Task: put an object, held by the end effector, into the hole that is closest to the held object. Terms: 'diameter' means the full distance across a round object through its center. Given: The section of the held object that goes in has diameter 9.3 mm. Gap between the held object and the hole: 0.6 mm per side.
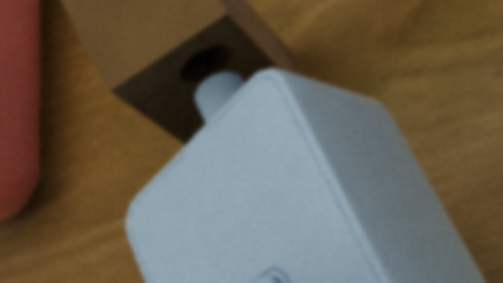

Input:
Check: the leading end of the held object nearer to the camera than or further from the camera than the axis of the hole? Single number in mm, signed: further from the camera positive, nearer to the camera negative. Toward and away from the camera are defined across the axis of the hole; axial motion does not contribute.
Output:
4
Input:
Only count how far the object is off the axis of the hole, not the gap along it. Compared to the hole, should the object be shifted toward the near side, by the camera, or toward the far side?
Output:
Toward the near side, 4 mm.
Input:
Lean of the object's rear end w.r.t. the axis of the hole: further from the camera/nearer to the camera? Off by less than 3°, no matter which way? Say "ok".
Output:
nearer
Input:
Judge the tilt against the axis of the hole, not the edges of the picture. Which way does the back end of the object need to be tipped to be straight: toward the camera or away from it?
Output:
The back end needs to be tipped away from the camera.
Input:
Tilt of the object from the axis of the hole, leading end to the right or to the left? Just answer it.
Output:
right
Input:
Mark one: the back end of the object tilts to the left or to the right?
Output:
left
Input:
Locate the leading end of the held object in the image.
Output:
x=217, y=87
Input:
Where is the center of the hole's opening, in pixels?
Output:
x=206, y=64
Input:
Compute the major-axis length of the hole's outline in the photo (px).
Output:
60 px
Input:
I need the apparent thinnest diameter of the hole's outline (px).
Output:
27 px
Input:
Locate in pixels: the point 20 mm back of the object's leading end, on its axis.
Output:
x=259, y=174
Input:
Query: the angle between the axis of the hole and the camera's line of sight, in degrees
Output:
63°
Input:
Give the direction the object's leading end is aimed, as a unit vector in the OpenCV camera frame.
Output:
[-0.35, -0.77, 0.53]
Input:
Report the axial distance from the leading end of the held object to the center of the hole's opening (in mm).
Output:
3 mm
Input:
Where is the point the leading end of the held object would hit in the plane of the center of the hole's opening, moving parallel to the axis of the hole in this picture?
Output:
x=210, y=74
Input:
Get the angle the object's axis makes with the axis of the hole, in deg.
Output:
10°
